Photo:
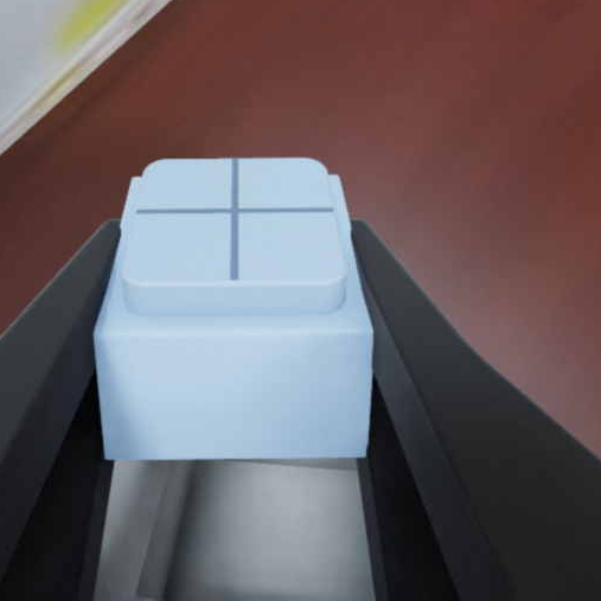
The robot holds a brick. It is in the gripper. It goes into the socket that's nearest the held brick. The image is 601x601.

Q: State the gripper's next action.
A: Swing the brick's tail end 4° left, pivoting on its leading end. Roll it 9° clockwise, as seen from its tail end. Shift the brick 2.1 mm right and 1.8 mm away from the camera. Then push it straight in.
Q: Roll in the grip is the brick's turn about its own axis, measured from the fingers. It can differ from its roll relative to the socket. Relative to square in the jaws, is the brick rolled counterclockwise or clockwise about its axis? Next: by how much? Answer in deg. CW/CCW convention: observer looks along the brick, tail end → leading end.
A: 1° counterclockwise
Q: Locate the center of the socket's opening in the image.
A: (265,494)
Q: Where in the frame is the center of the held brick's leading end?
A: (236,355)
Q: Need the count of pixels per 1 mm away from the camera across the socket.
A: 6.2
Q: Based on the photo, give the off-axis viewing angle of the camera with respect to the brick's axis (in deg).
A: 44
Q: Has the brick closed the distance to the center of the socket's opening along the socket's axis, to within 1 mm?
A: No
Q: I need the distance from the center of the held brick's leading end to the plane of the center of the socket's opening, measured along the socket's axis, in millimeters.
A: 29.7
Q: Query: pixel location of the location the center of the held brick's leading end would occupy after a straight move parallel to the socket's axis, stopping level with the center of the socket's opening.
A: (252,507)
